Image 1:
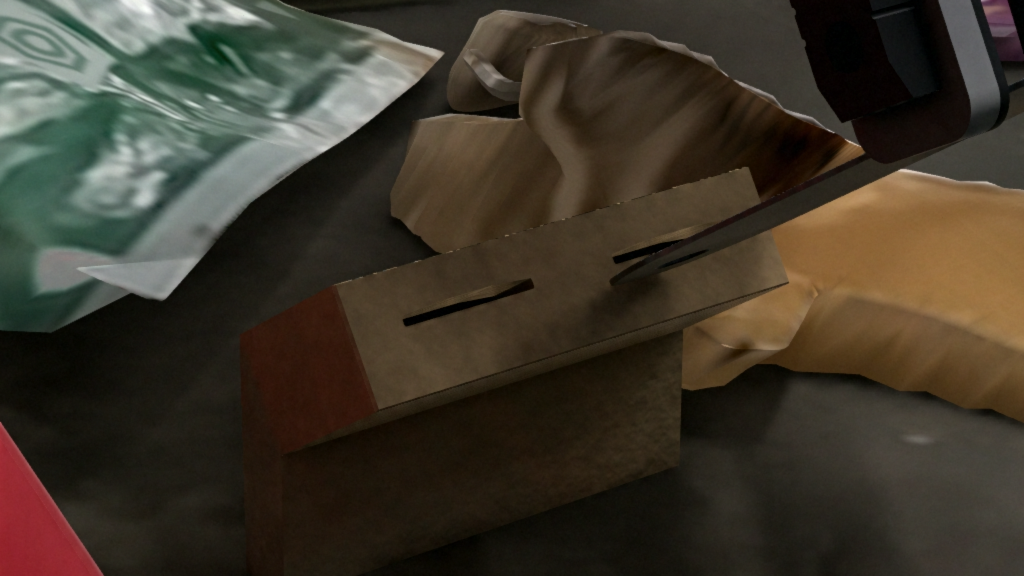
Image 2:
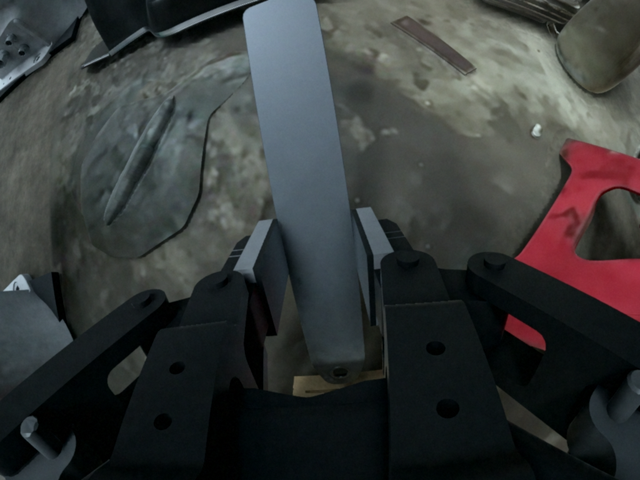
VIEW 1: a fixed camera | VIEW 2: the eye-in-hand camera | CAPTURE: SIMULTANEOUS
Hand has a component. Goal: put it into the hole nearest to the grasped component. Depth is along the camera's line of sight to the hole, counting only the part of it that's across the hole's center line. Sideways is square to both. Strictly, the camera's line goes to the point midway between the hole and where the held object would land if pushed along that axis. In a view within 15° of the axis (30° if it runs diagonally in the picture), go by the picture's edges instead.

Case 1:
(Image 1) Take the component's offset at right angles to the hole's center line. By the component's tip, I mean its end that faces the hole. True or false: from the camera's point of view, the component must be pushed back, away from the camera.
True

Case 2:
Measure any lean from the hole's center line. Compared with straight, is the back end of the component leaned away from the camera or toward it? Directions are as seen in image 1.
Away from the camera

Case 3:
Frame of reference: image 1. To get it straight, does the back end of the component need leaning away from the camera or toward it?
Toward the camera

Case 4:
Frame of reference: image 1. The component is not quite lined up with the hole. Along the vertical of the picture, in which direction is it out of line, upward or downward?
Downward

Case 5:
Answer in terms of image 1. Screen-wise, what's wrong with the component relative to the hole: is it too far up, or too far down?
It's too far down on the screen.

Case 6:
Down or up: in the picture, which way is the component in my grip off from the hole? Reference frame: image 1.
down
